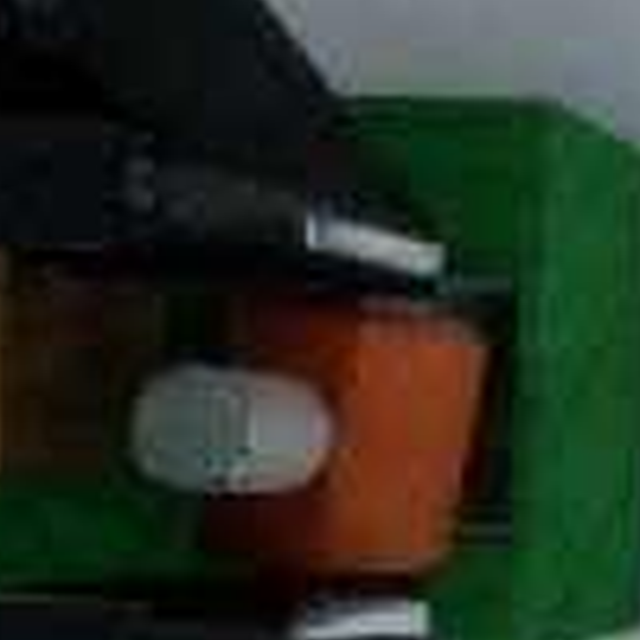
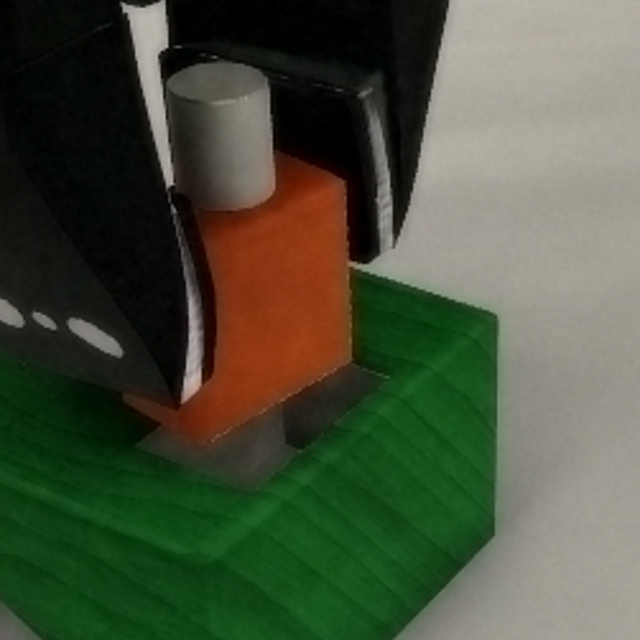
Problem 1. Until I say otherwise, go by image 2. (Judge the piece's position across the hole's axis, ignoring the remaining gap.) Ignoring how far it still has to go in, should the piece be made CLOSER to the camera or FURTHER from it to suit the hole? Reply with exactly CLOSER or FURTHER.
FURTHER
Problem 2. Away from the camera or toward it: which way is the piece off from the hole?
toward
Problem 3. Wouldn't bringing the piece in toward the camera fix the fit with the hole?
No
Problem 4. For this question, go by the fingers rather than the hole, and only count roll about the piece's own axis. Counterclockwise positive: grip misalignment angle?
-10°
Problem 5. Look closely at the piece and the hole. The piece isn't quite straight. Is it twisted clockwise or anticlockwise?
clockwise
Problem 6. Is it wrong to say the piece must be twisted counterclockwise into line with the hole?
No
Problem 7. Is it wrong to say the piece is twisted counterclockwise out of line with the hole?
Yes
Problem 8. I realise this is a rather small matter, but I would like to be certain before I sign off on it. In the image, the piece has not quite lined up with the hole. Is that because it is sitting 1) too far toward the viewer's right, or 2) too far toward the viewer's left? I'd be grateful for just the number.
2
